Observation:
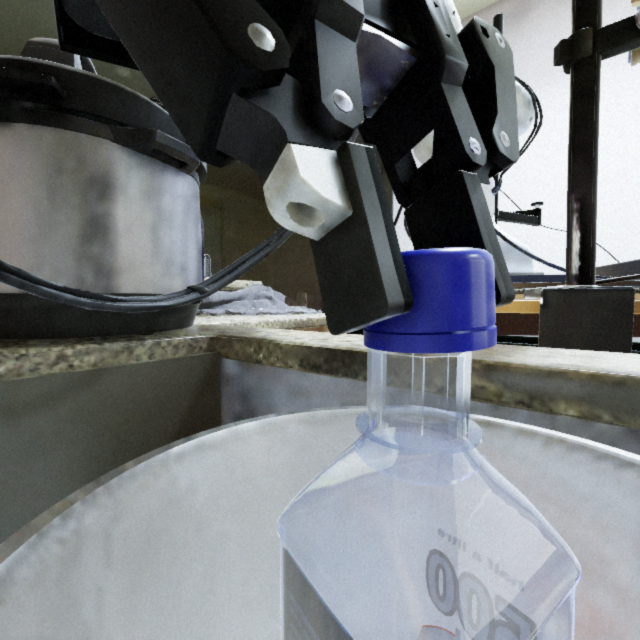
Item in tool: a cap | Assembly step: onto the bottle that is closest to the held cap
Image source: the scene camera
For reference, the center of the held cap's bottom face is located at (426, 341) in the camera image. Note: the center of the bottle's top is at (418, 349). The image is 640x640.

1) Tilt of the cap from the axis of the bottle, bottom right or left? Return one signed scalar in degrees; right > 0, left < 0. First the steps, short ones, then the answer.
Bottom at (426, 341)
20 mm back along its center line: (424, 262)
If it were straight, that would be at (427, 262)
The difference has a component of 3.7 px left
At about 4.2 px/mm, that's 3.7 / 4.2 = 0.9 mm
Its top leans asin(0.9 / 20) = 3° that way, so its bottom points right
=> 3

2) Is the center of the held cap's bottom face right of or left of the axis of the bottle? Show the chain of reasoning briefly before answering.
Bottom at (426, 341), bottle at (418, 349)
Gap along the axis ≈ 2.2 mm
Pushed straight on, it lands at (426, 350)
Its miss has a component of 8.3 px right
Scale that way ≈ 4.05 px/mm
Offset = 8.3 / 4.05 = 2.0 mm
=> right

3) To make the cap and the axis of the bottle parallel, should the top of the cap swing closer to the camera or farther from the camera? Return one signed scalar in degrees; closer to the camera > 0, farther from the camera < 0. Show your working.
If it were straight, the cap would be seen about 84° from end-on
It's seen about 81° from end-on
Its top leans 84 - 81 = 3° closer to the camera, so its bottom points farther from the camera
=> -3
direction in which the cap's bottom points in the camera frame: [0.06, 1.00, 0.08]
